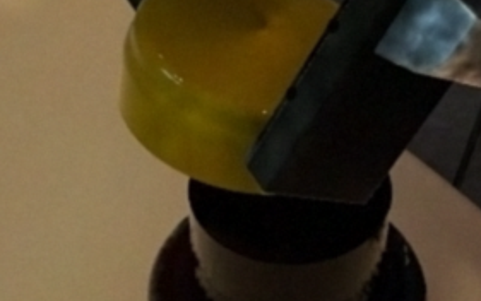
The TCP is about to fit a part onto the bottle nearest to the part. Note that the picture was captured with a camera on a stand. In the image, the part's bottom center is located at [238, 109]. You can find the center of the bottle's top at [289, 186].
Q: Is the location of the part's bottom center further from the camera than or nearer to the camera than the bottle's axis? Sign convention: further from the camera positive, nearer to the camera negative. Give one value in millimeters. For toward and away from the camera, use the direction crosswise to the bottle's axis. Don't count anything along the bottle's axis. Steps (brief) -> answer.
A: Bottom at [238, 109], bottle at [289, 186]
Gap along the axis ≈ 7.9 mm
Pushed straight on, it lands at [239, 144]
Its miss has a component of 42.0 px further from the camera
Scale that way ≈ 4.29 px/mm
Offset = 42.0 / 4.29 = 9.8 mm
Final answer: 9.8
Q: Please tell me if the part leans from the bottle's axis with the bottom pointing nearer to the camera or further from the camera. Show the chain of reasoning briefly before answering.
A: If it were straight, the part would be seen about 48° from end-on
It's seen about 53° from end-on
Its tail end leans 53 - 48 = 5° further from the camera, so its bottom points nearer to the camera
Final answer: nearer
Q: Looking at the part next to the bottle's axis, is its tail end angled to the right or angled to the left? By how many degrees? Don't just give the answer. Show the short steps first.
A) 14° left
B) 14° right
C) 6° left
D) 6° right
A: Bottom at [238, 109]
10 mm back along its center line: [253, 59]
If it were straight, that would be at [238, 60]
The difference has a component of 15.3 px to the right
At about 6.45 px/mm, that's 15.3 / 6.45 = 2.4 mm
Its tail end leans asin(2.4 / 10) = 14° that way, so its bottom points to the left
Final answer: B
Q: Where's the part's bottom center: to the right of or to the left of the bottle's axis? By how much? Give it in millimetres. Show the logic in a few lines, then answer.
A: Bottom at [238, 109], bottle at [289, 186]
Gap along the axis ≈ 7.9 mm
Pushed straight on, it lands at [239, 144]
Its miss has a component of 50.0 px to the left
Scale that way ≈ 6.12 px/mm
Offset = 50.0 / 6.12 = 8.2 mm
Final answer: left, 8.2 mm
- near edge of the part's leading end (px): [238, 191]
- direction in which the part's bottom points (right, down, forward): [-0.17, 0.68, 0.71]
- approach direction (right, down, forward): [0.07, 0.65, 0.76]
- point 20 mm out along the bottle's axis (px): [292, 91]
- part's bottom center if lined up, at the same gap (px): [290, 151]
